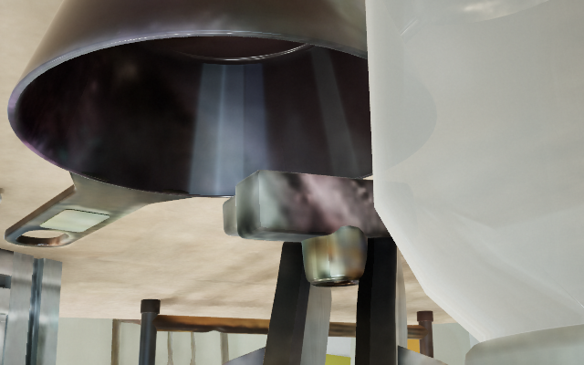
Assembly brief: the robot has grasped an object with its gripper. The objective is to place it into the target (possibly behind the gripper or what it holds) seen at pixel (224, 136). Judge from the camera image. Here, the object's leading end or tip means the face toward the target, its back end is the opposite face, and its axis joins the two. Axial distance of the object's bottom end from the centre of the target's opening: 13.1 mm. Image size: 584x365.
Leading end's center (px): [312, 191]
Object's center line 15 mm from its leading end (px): [318, 261]
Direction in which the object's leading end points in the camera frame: [-0.08, -0.96, 0.27]
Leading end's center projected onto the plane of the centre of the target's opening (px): [310, 133]
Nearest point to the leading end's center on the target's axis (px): [224, 193]
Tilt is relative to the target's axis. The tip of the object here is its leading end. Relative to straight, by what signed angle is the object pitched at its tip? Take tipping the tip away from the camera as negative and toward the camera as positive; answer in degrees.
+3°
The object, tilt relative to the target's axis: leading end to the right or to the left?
Left
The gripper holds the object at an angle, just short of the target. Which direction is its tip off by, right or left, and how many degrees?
Left, 3 degrees
